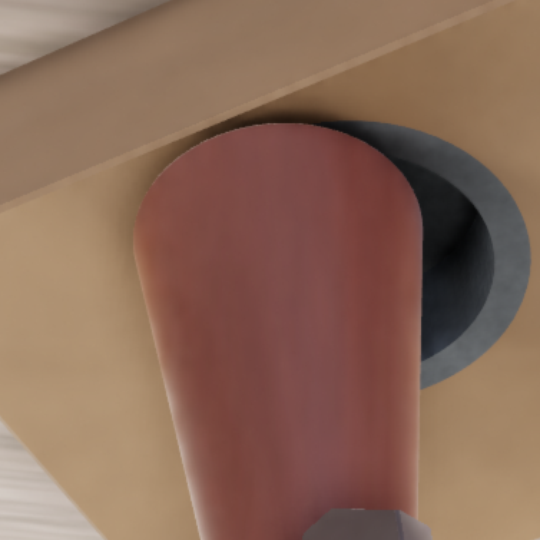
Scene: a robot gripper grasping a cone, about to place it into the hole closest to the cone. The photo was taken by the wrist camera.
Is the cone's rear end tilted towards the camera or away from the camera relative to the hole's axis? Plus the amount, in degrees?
1° away

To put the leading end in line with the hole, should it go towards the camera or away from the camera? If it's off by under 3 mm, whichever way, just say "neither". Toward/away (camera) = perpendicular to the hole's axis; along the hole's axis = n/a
away

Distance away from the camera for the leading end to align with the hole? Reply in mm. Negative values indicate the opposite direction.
5.0

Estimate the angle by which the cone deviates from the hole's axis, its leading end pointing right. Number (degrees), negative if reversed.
-4

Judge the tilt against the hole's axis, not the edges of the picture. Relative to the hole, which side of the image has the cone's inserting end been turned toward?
Left
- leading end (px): (278, 237)
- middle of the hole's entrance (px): (347, 271)
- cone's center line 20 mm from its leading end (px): (294, 408)
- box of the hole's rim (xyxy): [200, 152, 494, 378]
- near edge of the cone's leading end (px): (274, 120)
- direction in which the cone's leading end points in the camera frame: [-0.10, -0.67, 0.73]
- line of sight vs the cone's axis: 40°
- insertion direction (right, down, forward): [-0.03, -0.66, 0.75]
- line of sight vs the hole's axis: 40°
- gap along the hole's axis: 1.3 mm
